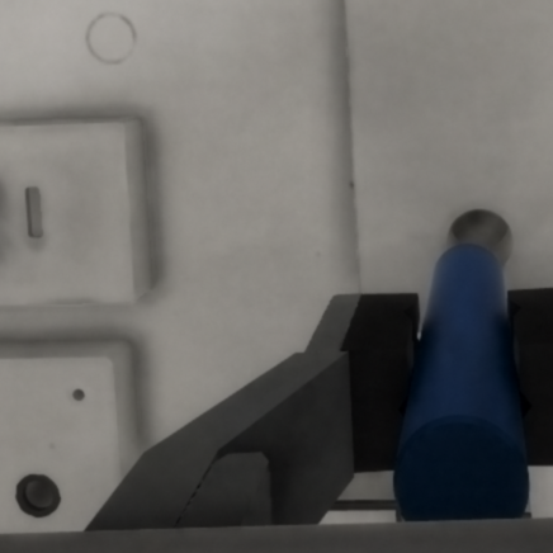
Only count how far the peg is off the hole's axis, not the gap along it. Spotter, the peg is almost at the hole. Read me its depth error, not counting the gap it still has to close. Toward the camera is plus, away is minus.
-1.7 mm

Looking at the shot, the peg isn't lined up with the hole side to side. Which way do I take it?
Right

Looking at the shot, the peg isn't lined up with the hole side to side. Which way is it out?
Left

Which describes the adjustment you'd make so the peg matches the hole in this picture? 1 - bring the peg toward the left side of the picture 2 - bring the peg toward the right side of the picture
2

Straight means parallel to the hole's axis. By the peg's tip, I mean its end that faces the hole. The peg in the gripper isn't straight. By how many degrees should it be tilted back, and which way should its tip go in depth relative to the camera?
3°, tip toward the camera

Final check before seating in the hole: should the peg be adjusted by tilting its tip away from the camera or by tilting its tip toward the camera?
It should be adjusted by tilting its tip 3° toward the camera.

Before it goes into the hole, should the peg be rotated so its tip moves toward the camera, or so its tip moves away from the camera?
It should be rotated so its tip moves toward the camera.
